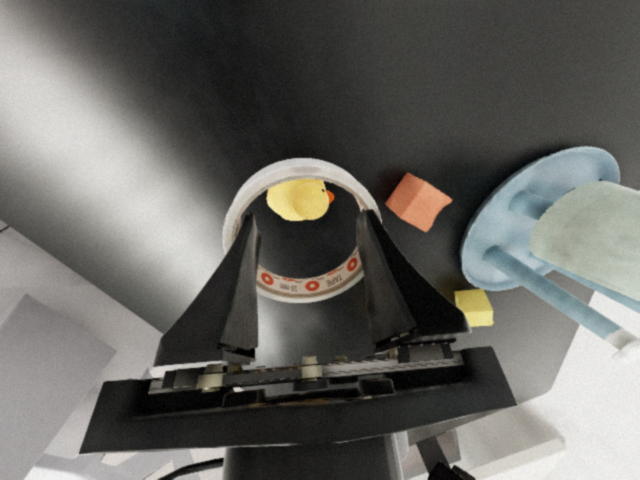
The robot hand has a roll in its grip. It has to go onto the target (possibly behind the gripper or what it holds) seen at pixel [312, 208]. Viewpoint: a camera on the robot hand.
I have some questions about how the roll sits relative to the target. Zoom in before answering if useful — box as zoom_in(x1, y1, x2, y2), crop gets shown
zoom_in(220, 110, 420, 310)
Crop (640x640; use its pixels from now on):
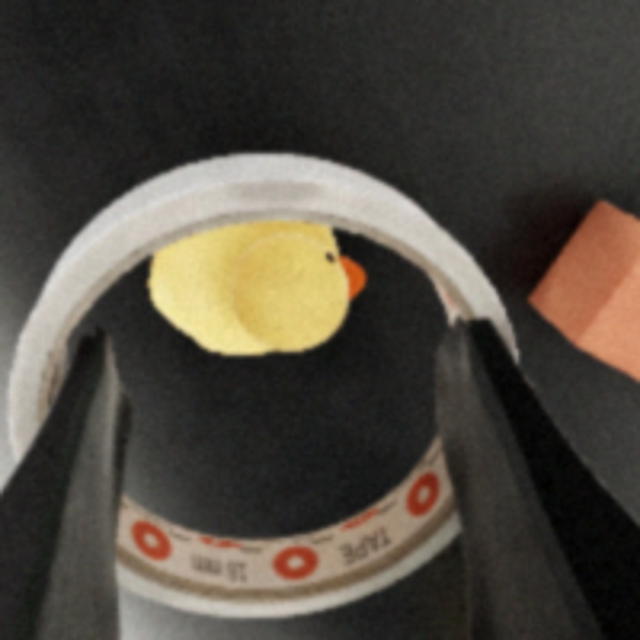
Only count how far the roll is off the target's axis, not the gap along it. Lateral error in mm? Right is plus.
-10.1 mm
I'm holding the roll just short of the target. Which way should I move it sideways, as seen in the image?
Right.
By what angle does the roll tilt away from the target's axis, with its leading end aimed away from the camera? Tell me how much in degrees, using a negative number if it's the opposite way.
0
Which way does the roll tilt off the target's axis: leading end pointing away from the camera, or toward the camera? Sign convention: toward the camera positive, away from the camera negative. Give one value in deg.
0
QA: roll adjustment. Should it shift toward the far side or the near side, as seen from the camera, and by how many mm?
Near side, 3.0 mm
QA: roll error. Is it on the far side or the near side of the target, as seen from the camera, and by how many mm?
Far side, 3.0 mm
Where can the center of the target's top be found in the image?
[297, 313]
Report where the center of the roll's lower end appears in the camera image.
[269, 389]
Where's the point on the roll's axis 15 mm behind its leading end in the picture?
[277, 429]
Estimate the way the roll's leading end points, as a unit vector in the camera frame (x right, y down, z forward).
[-0.16, -0.51, 0.84]
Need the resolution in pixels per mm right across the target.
4.4
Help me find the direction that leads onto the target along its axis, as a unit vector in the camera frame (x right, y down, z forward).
[-0.17, -0.50, 0.85]
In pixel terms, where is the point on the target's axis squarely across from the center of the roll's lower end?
[314, 362]
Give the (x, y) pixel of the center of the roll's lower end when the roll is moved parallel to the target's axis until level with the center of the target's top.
[257, 337]
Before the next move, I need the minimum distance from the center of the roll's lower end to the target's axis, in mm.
10.6 mm
